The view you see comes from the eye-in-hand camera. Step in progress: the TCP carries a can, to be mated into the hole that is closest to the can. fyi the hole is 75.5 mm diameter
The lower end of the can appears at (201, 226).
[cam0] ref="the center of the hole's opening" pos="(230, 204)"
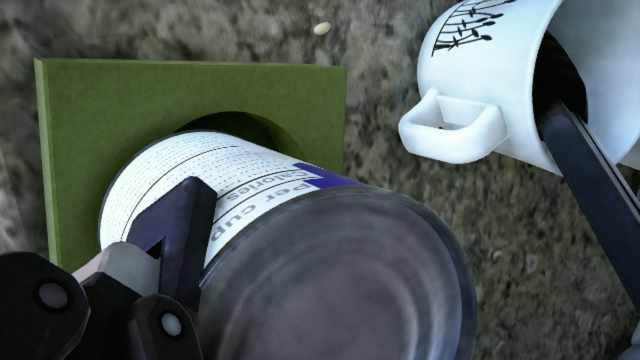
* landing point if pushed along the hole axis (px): (196, 221)
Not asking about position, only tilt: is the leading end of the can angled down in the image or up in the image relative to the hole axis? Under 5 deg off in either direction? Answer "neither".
neither
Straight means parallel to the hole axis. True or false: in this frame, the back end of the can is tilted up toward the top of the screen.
True
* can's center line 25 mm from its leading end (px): (220, 244)
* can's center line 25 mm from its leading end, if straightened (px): (223, 246)
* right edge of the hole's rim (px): (313, 192)
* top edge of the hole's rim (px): (227, 111)
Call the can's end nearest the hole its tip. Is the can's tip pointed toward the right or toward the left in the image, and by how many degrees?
Toward the right, 2°
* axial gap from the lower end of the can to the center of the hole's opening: 6.5 mm
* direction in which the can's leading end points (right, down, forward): [-0.45, -0.18, 0.87]
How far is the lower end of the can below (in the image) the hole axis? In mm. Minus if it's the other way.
4.6
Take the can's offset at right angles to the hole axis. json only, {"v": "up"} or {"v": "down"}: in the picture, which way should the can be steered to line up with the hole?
{"v": "up"}
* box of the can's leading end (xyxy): [97, 129, 289, 317]
